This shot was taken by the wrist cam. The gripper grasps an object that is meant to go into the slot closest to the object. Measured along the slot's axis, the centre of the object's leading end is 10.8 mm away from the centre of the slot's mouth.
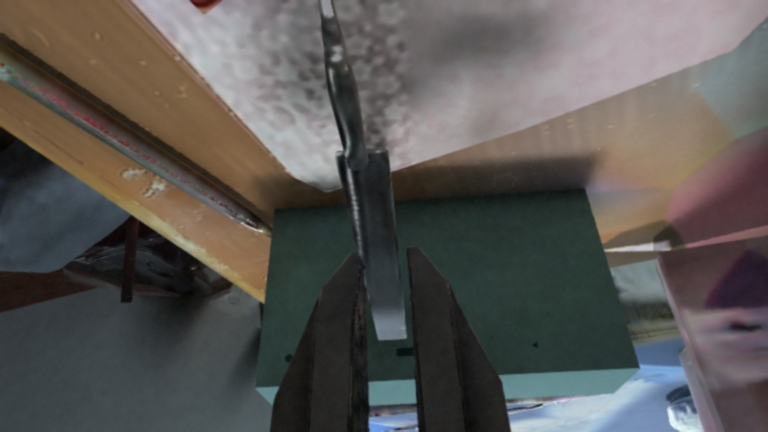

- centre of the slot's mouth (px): (410, 351)
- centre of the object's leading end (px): (392, 337)
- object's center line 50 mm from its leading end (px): (380, 269)
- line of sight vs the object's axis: 20.0°
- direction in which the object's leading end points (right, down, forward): [0.07, 0.54, 0.84]
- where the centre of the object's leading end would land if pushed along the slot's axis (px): (394, 348)
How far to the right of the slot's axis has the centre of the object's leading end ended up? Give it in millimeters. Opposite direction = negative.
-6
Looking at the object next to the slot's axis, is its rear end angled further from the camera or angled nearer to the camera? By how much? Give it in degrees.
nearer, 0.9°
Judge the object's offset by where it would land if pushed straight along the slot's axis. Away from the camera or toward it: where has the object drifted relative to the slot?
Away from it
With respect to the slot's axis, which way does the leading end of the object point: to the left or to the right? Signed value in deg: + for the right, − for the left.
0.2
